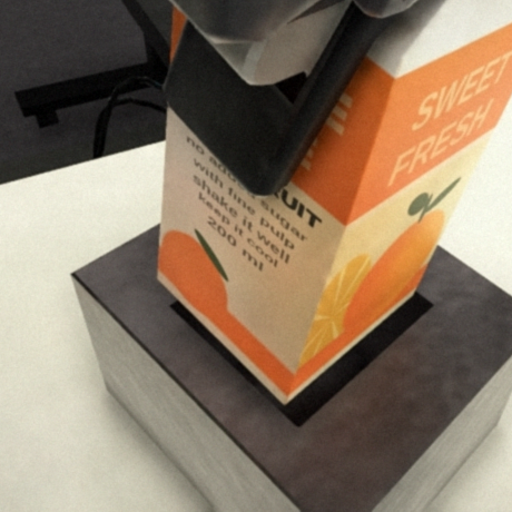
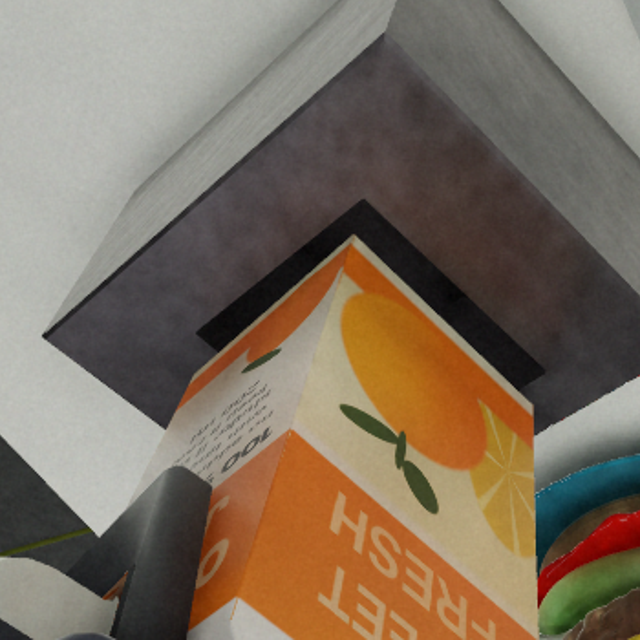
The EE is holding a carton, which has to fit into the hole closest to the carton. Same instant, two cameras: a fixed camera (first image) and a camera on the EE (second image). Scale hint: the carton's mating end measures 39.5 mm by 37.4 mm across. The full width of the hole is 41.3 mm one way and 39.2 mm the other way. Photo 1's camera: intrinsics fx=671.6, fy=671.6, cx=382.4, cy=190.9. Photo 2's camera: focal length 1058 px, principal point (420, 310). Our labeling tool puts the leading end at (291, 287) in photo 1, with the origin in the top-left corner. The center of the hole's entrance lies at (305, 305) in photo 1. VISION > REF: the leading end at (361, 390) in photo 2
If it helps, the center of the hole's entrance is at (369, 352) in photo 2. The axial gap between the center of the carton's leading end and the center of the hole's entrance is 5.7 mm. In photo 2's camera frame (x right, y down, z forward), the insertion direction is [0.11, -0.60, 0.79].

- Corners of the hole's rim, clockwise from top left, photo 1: (168, 305), (310, 212), (434, 304), (297, 429)
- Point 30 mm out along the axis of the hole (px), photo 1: (310, 205)
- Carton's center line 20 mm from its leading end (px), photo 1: (308, 223)
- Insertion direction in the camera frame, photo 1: [-0.11, 0.73, 0.67]
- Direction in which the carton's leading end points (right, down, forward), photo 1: [-0.25, 0.70, 0.67]
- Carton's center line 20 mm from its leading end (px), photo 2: (342, 469)
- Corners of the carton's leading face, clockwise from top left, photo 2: (191, 375), (354, 233), (534, 405), (368, 524)
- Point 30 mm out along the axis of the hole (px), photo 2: (335, 491)
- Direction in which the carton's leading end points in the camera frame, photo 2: [0.09, -0.48, 0.87]
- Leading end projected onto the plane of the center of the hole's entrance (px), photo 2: (367, 367)
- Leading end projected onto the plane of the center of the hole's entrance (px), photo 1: (290, 303)
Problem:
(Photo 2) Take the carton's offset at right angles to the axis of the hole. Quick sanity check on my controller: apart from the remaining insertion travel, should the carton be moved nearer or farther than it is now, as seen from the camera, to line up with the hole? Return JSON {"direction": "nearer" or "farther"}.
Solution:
{"direction": "nearer"}
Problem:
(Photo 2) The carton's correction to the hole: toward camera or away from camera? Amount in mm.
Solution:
Toward camera, 3 mm.
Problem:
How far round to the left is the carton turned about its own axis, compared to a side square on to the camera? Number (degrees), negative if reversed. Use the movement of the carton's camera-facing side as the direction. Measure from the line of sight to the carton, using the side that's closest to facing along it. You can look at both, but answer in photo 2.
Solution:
-33
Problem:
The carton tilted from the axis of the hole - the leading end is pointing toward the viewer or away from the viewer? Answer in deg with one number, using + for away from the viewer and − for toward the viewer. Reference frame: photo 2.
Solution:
8
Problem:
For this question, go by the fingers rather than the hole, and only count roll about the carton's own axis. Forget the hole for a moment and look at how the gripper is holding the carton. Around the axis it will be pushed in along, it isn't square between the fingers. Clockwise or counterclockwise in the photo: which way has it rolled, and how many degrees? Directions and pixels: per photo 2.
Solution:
clockwise, 3 degrees
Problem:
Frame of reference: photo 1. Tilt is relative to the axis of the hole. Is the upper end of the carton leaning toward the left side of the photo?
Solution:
No
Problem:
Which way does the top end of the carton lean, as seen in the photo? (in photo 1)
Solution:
Right
